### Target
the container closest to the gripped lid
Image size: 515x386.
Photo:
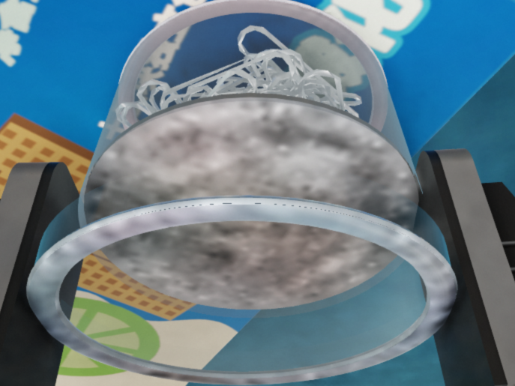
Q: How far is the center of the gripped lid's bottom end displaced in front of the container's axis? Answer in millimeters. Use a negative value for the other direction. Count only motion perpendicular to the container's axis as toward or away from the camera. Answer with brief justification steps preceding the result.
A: Leading end at (245, 277), container at (253, 222)
Gap along the axis ≈ 13.5 mm
Pushed straight on, it lands at (247, 207)
Its miss has a component of 14.9 px toward the viewer
Scale that way ≈ 3.71 px/mm
Offset = 14.9 / 3.71 = 4.0 mm
Answer: 4.0

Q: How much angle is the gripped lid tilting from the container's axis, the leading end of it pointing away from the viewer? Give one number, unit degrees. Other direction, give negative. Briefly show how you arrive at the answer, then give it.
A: Leading end at (245, 277)
10 mm back along its center line: (244, 344)
If it were straight, that would be at (244, 340)
The difference has a component of 4.2 px away from the viewer
At about 3.54 px/mm, that's 4.2 / 3.54 = 1.2 mm
Its tail end leans asin(1.2 / 10) = 7° that way, so its leading end points toward the viewer
Answer: -7
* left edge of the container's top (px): (80, 221)
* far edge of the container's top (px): (251, 312)
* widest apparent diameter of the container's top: 344 px
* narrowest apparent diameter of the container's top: 218 px
